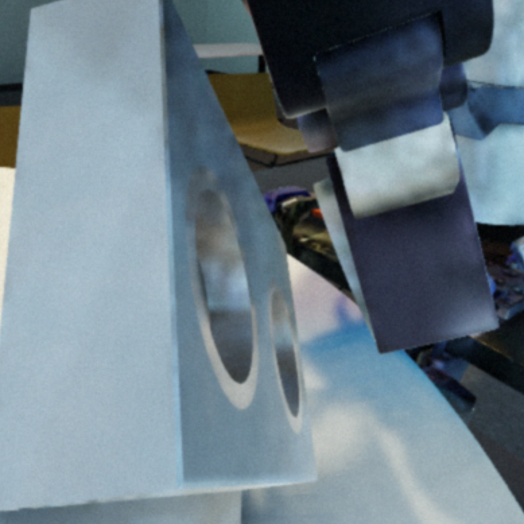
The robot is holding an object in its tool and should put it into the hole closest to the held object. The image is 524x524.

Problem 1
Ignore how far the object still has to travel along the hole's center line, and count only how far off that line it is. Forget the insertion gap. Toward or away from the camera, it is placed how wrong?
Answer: Too far away from the camera
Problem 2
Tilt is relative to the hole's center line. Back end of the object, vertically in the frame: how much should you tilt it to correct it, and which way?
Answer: 10.9°, down
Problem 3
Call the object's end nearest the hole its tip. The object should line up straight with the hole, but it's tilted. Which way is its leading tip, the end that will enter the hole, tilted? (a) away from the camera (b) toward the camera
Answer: a
